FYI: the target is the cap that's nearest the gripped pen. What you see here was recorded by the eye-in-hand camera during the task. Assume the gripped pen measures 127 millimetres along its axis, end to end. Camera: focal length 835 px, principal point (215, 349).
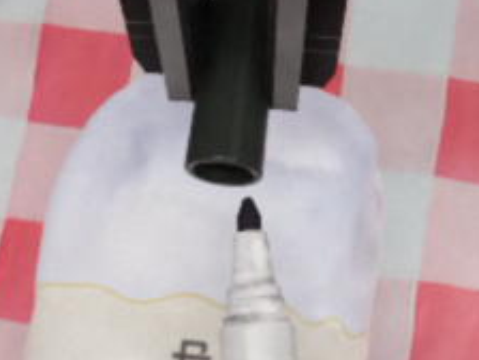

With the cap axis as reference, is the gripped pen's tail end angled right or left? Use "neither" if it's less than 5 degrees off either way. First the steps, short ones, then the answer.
Leading end at (247, 197)
30 mm back along its center line: (257, 341)
If it were straight, that would be at (229, 339)
The difference has a component of 27.8 px right
At about 4.88 px/mm, that's 27.8 / 4.88 = 5.7 mm
Its tail end leans asin(5.7 / 30) = 11° that way, so its leading end points left
So: Right
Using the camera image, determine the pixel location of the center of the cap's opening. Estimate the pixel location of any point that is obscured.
(223, 173)
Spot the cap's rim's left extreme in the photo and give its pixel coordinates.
(192, 169)
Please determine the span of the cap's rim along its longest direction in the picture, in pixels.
62
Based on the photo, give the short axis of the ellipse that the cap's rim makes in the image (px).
20
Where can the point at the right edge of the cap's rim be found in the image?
(254, 177)
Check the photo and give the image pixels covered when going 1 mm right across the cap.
4.9
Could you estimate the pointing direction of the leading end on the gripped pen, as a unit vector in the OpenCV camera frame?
[-0.07, -1.00, 0.06]
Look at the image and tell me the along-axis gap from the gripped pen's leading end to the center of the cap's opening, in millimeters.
3.6
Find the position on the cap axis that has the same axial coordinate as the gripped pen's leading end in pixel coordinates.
(221, 190)
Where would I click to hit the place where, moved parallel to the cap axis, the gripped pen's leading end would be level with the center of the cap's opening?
(249, 181)
